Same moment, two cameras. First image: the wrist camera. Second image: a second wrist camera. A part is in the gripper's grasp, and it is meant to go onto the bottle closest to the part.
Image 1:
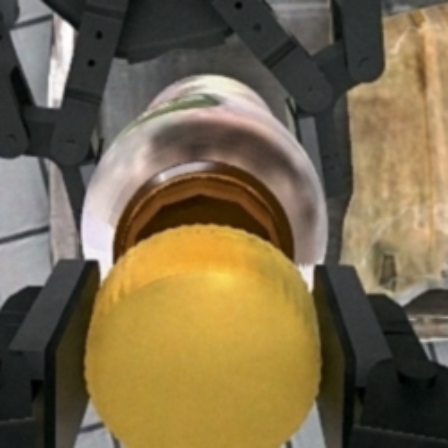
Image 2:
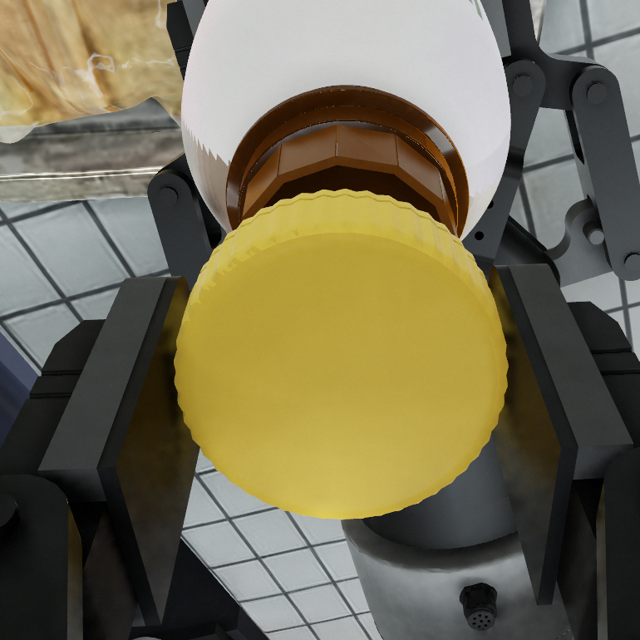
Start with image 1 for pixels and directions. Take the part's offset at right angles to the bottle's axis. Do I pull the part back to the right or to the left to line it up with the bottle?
left
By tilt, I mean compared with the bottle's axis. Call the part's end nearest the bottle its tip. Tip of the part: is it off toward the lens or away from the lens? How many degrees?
Toward the lens, 16°
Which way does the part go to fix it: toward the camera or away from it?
Toward the camera, 3.2 mm.
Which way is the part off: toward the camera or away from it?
Away from the camera, 3.2 mm.
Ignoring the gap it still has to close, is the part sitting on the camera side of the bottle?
No
